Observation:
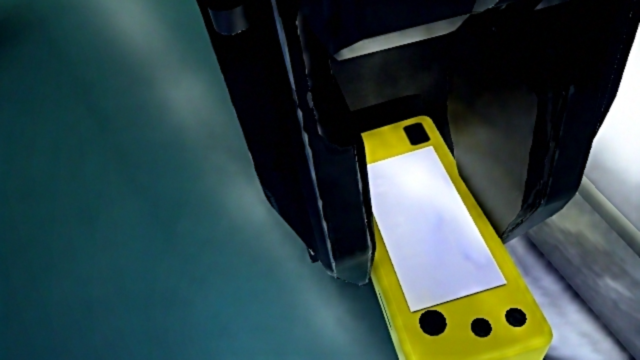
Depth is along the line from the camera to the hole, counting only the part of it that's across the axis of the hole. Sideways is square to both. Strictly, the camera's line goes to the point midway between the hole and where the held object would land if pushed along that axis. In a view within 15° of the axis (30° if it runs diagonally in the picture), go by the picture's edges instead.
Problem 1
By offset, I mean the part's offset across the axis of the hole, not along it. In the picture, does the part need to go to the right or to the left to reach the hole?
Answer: It needs to go to the left.
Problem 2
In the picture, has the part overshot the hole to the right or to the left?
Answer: It has overshot to the right.
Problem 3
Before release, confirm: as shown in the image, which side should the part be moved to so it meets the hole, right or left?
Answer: Left
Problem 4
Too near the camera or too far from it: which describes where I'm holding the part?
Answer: Too far from it.
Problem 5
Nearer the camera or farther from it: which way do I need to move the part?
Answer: Nearer the camera.
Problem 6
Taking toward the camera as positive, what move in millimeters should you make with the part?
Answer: 2.6 mm
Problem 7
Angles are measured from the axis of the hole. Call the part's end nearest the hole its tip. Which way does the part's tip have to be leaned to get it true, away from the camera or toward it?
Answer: Away
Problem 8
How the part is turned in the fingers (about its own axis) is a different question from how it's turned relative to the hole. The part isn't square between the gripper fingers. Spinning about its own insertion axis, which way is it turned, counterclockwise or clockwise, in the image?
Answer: counterclockwise
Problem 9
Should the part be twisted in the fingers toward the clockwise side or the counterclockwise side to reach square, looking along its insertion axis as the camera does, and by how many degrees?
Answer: the clockwise side, 2 degrees
